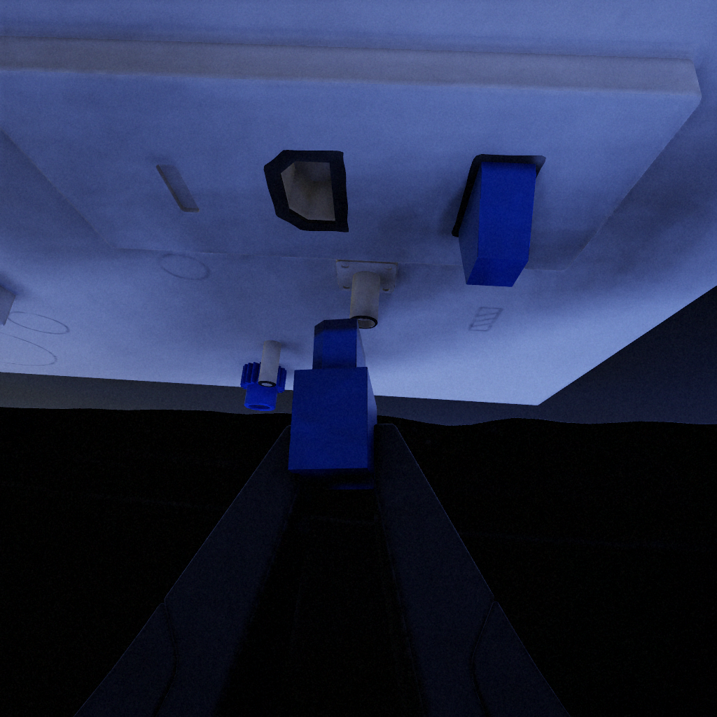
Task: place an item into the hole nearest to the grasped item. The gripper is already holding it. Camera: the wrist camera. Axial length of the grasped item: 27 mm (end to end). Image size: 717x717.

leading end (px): [341, 340]
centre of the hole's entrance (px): [309, 194]
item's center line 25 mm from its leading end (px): [338, 470]
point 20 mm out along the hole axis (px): [298, 281]
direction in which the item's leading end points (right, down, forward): [0.00, -0.91, 0.42]
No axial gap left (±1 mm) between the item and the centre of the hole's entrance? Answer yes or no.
no
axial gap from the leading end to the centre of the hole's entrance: 29 mm
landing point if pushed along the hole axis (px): [352, 215]
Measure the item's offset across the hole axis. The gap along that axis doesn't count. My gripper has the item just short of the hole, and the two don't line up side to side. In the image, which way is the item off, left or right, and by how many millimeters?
Right, 9 mm
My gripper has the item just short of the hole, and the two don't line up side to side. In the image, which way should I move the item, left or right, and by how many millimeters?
Left, 9 mm
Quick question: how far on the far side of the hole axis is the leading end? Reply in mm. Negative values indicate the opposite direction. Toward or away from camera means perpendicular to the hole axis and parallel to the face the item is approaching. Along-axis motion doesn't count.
+5
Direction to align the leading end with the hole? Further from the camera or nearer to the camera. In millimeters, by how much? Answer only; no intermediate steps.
nearer, 5 mm
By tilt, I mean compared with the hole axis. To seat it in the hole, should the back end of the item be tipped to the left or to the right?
left
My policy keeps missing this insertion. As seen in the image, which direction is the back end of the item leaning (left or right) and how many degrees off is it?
Right, 3 degrees
